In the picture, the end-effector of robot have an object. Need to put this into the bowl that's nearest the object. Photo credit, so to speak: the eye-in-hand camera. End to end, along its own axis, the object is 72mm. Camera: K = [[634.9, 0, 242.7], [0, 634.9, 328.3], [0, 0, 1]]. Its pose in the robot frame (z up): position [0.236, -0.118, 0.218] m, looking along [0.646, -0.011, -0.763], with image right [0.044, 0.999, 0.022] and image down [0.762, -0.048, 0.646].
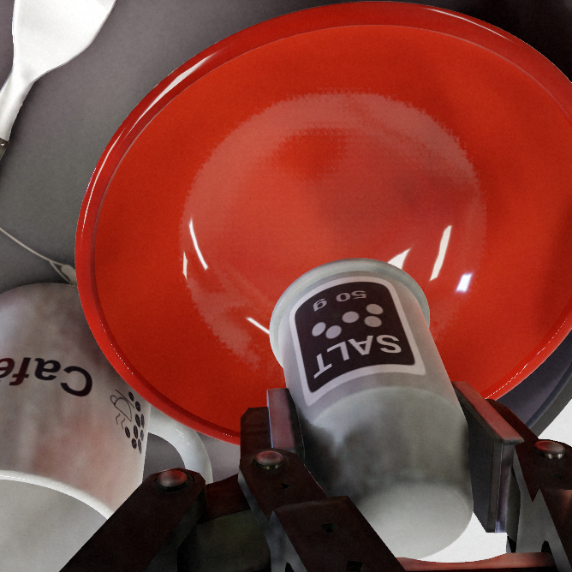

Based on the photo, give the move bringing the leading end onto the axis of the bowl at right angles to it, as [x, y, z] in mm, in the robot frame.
[-1.1, -0.6, 0.0]

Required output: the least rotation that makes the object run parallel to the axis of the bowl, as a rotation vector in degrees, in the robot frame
[1, 5, 0]

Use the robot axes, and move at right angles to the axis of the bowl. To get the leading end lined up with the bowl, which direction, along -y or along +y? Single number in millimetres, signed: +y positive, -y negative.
-1

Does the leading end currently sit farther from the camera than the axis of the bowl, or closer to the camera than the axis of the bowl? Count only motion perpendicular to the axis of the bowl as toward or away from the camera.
Farther

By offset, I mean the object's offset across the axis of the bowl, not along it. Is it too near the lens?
No

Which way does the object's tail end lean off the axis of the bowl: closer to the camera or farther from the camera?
Closer

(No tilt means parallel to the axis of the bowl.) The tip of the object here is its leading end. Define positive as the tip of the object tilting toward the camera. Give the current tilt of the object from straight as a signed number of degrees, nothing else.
-5

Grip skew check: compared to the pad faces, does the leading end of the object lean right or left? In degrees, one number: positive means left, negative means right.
0
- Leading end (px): [347, 324]
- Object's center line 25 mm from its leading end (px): [363, 379]
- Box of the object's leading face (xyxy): [269, 255, 426, 384]
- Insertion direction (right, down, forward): [-0.02, -0.65, 0.76]
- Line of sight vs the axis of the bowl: 38°
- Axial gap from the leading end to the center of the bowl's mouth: 15 mm
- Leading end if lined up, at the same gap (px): [345, 321]
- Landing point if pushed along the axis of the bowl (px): [340, 292]
